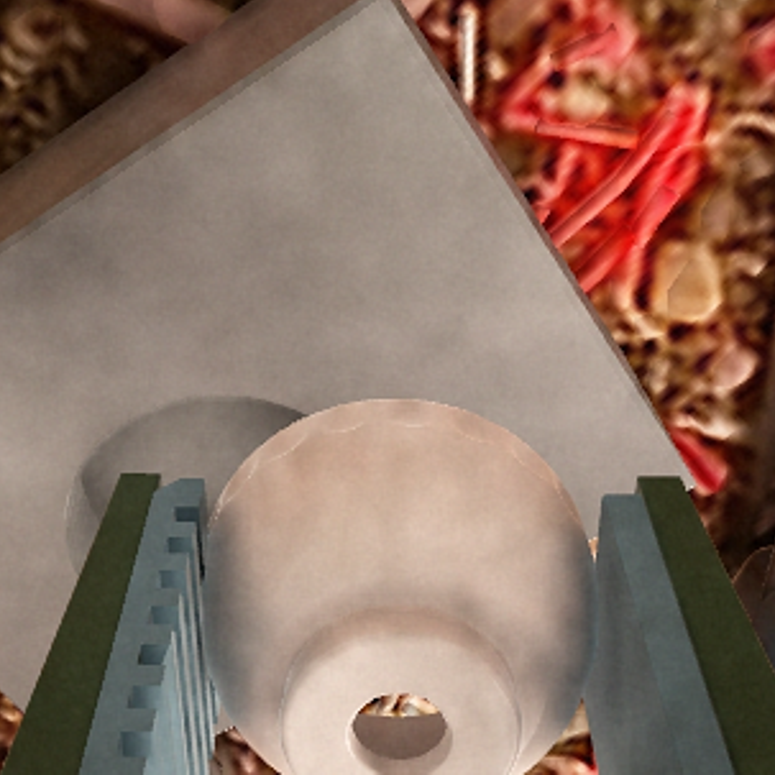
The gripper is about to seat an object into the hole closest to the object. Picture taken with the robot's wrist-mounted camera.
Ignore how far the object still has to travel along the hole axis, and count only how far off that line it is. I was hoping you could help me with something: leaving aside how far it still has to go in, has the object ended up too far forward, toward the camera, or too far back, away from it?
forward

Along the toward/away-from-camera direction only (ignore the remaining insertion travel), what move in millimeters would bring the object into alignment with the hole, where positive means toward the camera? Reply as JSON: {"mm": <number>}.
{"mm": -15.1}

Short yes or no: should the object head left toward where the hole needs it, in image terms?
Yes

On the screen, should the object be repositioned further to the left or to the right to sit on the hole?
It should be repositioned further to the left.

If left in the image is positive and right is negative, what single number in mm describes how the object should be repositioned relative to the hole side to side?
+17.2 mm

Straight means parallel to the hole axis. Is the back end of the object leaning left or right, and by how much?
Left, 5°

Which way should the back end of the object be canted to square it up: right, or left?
It should be canted right.

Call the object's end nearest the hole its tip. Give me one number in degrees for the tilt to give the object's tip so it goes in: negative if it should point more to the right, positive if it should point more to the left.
+5°

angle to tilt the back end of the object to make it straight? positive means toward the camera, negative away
-7°

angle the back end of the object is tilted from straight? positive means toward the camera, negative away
+7°
